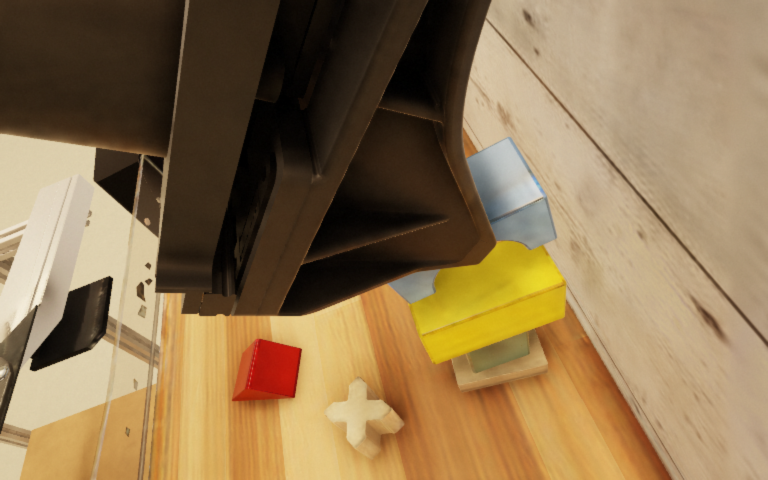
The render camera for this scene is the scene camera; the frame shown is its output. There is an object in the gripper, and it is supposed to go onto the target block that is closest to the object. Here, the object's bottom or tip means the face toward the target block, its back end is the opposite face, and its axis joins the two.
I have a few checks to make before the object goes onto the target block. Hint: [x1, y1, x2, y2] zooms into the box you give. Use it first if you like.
[300, 110, 610, 420]
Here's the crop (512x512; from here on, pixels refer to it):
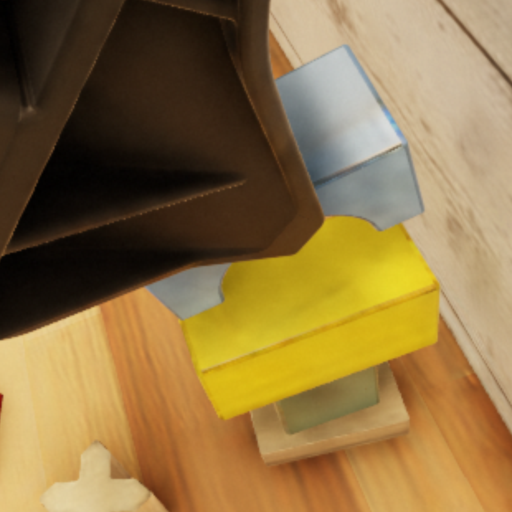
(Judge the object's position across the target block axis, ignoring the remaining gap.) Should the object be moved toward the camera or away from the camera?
toward the camera
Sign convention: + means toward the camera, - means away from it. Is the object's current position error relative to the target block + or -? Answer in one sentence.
The error is -.
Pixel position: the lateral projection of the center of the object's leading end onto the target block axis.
[288, 253]
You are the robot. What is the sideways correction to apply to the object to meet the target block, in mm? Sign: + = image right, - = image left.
+0.8 mm
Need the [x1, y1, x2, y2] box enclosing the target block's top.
[163, 192, 444, 377]
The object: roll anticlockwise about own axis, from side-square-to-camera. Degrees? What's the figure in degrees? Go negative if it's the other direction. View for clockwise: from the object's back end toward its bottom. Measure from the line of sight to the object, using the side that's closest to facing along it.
-6.5
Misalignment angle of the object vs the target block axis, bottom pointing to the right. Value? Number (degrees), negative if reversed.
9.4
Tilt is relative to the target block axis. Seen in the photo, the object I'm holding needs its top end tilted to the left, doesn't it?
No
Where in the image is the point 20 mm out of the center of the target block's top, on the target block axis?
[284, 235]
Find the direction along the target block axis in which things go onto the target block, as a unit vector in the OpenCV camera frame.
[0.27, 0.58, 0.77]
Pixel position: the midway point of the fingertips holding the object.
[281, 172]
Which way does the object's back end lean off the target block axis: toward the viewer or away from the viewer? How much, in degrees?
toward, 5.2°
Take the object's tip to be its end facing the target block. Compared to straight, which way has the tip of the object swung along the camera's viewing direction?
Away from the camera
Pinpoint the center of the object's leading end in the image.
[277, 219]
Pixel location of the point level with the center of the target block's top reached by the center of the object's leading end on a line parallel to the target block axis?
[284, 248]
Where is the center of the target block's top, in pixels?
[295, 281]
